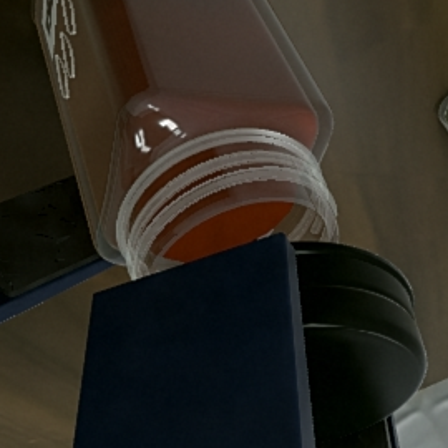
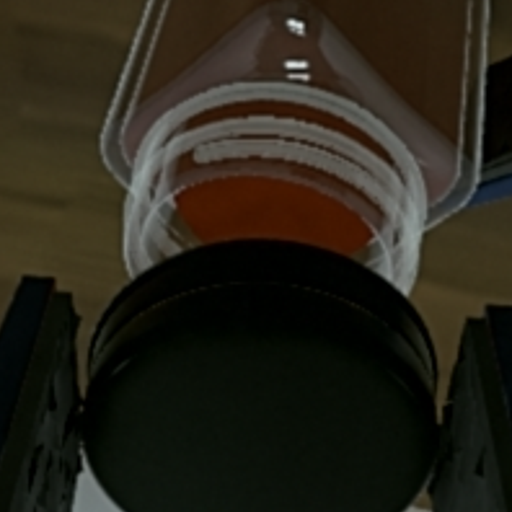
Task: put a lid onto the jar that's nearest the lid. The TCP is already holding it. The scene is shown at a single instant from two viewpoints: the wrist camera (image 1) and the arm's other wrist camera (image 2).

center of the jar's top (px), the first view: (244, 271)
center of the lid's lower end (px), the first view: (280, 327)
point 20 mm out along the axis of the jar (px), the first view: (283, 368)
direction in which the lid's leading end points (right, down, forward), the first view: [-0.10, -0.85, 0.52]
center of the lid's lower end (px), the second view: (260, 378)
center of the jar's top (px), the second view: (262, 274)
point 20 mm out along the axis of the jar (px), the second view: (235, 401)
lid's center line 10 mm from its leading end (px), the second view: (257, 438)
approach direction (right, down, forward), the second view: [0.19, -0.79, 0.58]
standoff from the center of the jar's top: 14.3 mm
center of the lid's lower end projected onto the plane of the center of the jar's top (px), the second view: (277, 289)
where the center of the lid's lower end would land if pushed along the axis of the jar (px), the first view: (251, 258)

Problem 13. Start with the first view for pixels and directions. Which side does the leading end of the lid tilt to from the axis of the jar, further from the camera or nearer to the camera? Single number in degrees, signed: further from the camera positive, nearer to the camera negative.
4

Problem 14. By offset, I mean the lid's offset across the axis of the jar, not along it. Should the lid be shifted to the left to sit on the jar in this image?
Yes

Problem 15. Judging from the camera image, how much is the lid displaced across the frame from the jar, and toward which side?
2.0 mm toward the right

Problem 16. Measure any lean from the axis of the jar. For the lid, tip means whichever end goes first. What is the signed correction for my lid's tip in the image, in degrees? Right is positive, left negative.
-11°

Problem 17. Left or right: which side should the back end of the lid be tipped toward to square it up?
Right

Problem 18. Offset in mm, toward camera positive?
2.5 mm

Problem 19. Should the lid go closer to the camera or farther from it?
Farther

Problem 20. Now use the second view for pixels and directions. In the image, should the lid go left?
Yes
